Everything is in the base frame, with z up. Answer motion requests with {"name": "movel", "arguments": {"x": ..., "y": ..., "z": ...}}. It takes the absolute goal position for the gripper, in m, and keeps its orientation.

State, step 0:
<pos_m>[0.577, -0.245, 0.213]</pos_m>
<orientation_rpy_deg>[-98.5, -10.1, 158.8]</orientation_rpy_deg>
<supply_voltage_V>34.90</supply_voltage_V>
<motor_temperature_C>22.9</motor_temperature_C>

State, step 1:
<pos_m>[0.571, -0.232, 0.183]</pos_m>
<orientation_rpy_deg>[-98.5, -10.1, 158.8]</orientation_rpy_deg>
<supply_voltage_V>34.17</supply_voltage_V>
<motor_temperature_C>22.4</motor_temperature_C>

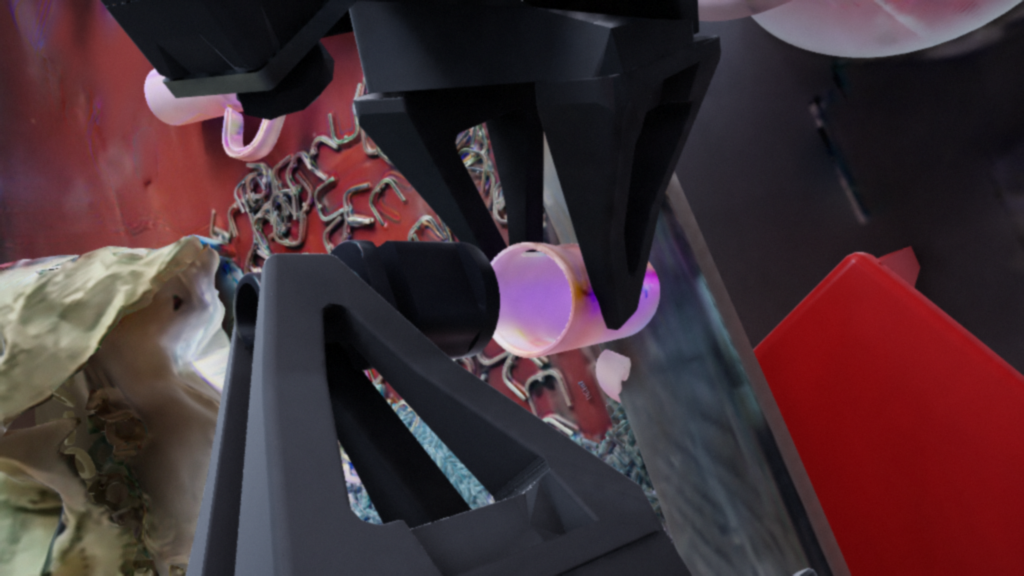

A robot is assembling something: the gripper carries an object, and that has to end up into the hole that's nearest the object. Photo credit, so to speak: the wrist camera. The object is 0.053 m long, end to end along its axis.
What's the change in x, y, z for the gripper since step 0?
[-0.006, 0.013, -0.030]

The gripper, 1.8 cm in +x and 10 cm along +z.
{"name": "movel", "arguments": {"x": 0.589, "y": -0.232, "z": 0.283}}
